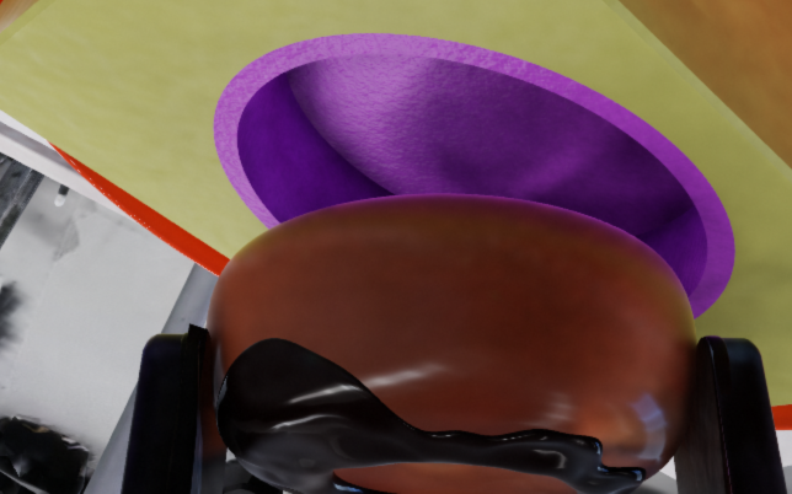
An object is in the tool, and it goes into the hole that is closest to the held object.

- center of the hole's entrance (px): (464, 217)
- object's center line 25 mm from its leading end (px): (448, 468)
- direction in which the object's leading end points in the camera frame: [0.02, -0.87, 0.50]
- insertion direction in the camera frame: [0.27, -0.77, 0.58]
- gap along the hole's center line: 0.0071 m
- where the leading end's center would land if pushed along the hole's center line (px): (467, 228)
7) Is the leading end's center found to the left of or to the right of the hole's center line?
right
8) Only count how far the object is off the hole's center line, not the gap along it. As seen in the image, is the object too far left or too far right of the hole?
Too far right
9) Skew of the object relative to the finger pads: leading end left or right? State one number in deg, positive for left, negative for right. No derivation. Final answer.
-1
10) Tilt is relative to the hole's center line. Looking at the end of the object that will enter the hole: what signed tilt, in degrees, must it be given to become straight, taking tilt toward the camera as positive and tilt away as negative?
-5°
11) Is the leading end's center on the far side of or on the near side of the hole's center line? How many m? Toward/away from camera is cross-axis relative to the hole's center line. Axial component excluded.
far side, 0.0025 m
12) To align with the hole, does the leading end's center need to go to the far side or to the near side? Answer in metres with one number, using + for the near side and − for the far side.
+0.0025
